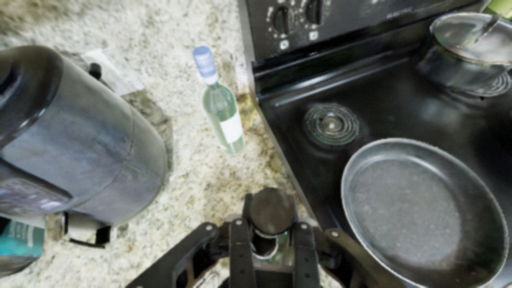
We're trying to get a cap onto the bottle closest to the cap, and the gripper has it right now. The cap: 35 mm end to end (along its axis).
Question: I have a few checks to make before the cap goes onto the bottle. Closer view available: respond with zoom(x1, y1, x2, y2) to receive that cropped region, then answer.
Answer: zoom(200, 178, 310, 288)
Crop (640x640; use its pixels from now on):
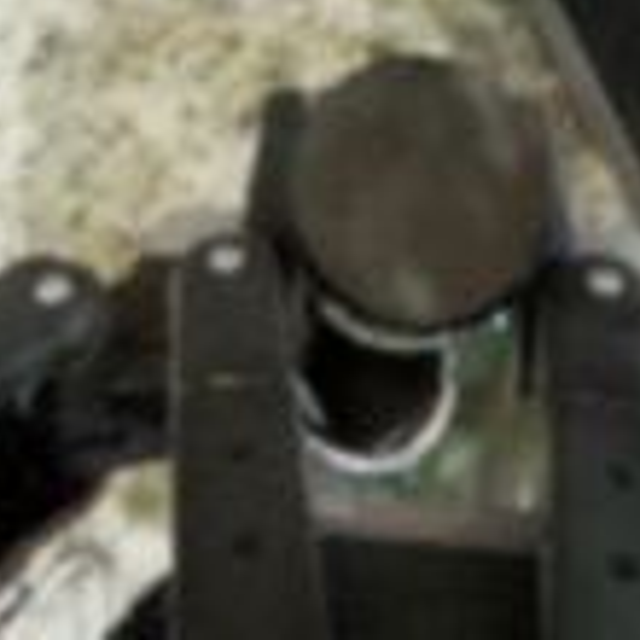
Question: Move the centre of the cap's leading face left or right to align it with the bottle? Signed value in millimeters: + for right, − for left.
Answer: -7.5
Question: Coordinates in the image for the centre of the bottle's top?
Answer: x=360, y=358
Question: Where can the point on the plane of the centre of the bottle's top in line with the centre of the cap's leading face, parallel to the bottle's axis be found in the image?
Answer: x=405, y=257
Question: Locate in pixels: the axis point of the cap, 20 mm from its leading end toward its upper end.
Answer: x=412, y=206
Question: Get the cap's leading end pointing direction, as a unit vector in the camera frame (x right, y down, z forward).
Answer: [0.01, 0.47, 0.88]
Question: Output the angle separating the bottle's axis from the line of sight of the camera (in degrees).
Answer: 4
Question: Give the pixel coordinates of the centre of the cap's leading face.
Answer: x=403, y=229
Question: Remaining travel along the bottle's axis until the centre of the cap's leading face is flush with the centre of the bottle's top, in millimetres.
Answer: Can't tell exactly when looking along the axis: about 21 to 42 mm. A side view would help.
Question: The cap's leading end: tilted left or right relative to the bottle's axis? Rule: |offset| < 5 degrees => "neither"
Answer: neither
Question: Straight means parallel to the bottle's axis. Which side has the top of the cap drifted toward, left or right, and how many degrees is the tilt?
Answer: Right, 3°
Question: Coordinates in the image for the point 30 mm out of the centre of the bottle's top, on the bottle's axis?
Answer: x=350, y=342
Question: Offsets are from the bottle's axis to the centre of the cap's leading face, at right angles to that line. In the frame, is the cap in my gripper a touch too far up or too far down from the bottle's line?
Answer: up
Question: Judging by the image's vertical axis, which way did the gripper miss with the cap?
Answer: Up
